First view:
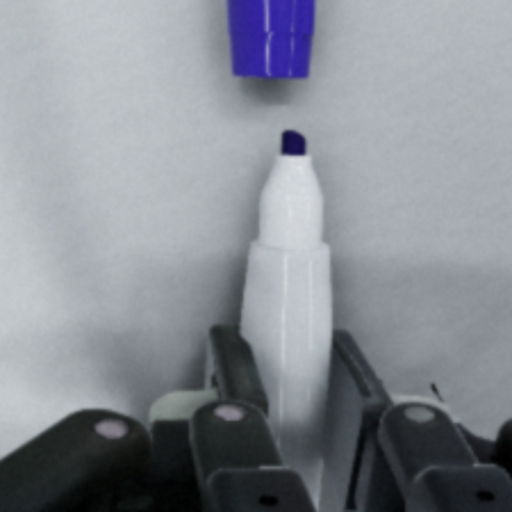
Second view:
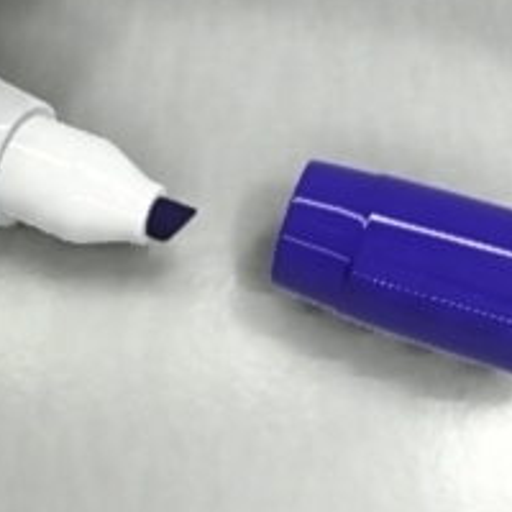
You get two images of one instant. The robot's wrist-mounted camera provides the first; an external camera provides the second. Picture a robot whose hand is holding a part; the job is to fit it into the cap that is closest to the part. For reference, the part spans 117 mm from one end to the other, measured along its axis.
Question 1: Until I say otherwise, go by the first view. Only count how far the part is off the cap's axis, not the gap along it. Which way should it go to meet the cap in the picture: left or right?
Left
